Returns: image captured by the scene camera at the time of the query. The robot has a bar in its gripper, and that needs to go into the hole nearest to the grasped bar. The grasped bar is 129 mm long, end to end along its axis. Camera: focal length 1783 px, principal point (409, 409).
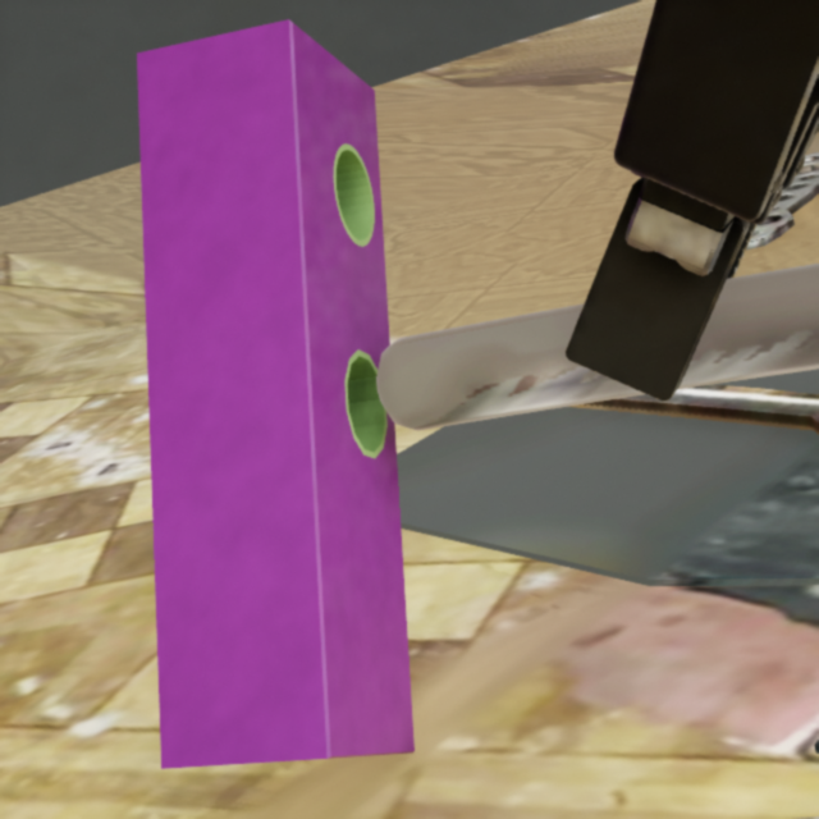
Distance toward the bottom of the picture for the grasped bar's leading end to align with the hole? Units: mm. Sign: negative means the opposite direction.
2.9

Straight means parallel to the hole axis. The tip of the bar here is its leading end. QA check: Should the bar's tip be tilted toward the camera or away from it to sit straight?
The tip should be tilted 4° toward the camera.

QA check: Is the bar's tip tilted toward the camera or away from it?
The tip is tilted 4° away from the camera.

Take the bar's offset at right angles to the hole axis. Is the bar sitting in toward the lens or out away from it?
in

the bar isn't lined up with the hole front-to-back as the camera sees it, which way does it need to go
back, away from the camera

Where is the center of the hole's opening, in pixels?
(366, 404)

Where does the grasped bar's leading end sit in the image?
(383, 388)

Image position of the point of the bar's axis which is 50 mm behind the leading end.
(607, 351)

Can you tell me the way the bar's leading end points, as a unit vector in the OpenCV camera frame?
[-0.90, 0.14, 0.41]

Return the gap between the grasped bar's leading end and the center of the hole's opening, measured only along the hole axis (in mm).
5.3 mm

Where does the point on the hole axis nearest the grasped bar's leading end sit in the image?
(389, 401)
